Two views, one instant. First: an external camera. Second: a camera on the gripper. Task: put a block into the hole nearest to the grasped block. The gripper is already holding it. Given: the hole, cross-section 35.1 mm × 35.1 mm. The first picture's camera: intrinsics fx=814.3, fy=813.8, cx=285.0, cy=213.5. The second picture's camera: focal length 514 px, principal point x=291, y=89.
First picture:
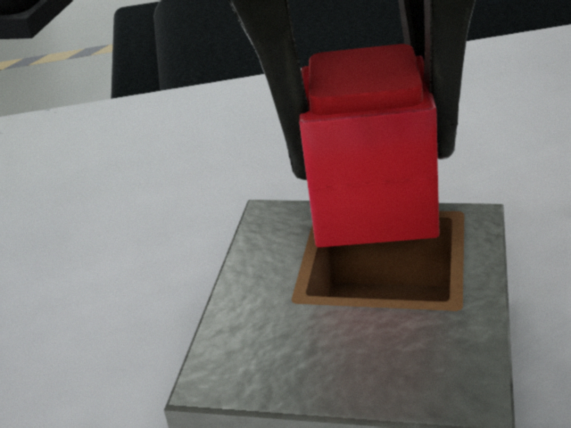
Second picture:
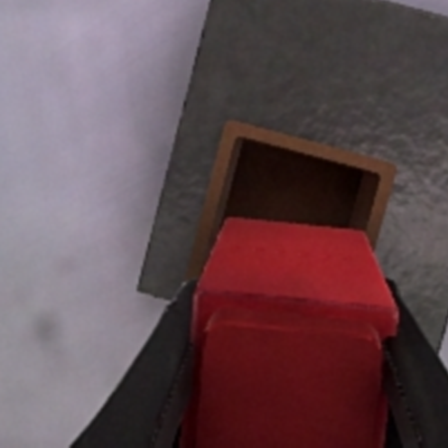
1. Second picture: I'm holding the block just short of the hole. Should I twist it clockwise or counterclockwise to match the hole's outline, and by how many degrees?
Clockwise, 9 degrees.
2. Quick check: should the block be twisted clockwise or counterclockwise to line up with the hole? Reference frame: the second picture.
clockwise
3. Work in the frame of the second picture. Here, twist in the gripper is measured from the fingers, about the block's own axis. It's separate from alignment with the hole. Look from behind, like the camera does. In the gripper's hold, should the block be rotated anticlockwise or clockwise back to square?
It should be rotated anticlockwise by 6 degrees.
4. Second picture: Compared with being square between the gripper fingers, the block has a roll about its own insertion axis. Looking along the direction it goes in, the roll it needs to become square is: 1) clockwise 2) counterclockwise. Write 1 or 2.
2
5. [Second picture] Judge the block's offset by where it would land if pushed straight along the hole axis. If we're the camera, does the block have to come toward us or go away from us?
toward us
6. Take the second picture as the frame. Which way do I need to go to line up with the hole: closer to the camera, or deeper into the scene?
Closer to the camera.
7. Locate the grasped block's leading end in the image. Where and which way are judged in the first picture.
x=373, y=207
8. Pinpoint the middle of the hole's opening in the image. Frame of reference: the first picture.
x=382, y=254
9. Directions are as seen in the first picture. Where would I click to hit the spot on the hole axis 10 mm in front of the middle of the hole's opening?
x=380, y=223
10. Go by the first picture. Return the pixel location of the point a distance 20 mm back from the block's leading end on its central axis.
x=368, y=143
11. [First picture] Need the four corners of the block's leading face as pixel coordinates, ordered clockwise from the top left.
x=315, y=181, x=425, y=171, x=440, y=237, x=315, y=247
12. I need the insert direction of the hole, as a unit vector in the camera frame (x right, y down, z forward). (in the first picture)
[0.10, 0.82, 0.56]
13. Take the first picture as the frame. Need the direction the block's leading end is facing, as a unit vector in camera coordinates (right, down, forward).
[0.12, 0.82, 0.56]
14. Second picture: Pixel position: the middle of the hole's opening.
x=289, y=226
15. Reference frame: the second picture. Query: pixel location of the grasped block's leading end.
x=288, y=292
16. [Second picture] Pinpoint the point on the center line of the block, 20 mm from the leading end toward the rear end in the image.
x=287, y=340
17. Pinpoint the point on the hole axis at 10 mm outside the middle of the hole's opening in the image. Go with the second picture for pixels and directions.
x=288, y=240
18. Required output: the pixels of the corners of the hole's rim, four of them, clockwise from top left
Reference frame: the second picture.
x=235, y=134, x=381, y=173, x=342, y=316, x=198, y=277
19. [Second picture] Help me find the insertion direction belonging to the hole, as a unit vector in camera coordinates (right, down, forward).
[0.02, -0.05, 1.00]
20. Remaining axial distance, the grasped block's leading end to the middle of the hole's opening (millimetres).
6 mm
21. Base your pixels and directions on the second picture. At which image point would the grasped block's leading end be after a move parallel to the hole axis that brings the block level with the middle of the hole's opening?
x=289, y=281
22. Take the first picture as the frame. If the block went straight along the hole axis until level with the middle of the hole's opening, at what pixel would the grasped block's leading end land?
x=374, y=225
